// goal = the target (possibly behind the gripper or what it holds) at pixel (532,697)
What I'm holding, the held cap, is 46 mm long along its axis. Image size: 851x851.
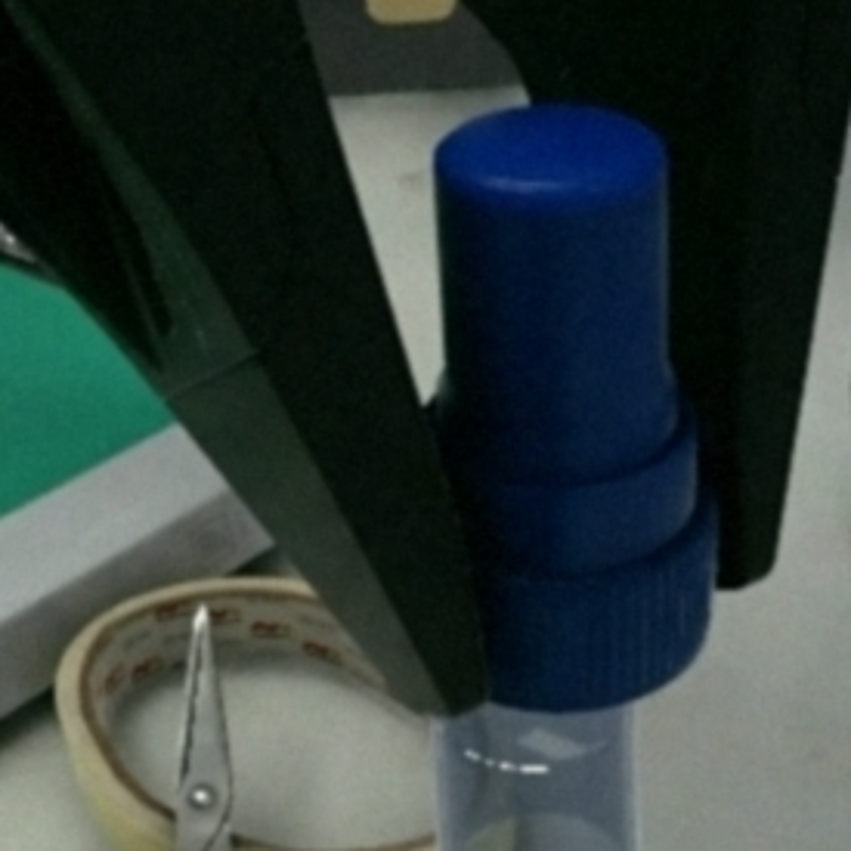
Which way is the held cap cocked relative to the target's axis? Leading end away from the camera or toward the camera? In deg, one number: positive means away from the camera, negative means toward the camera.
-1
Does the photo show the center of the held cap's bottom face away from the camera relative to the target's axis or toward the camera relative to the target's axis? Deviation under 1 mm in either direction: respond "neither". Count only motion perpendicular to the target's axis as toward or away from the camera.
neither
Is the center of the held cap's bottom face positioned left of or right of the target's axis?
right
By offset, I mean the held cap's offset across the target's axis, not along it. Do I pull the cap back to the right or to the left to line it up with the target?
left
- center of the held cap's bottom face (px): [563, 616]
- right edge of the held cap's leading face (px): [709, 611]
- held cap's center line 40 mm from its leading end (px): [550, 208]
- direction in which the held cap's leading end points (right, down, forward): [0.02, 0.76, 0.65]
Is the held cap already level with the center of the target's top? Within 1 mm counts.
no
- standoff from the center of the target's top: 10.6 mm
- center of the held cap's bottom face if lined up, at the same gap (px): [528, 614]
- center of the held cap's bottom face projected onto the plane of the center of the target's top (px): [565, 699]
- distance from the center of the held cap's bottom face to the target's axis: 3.3 mm
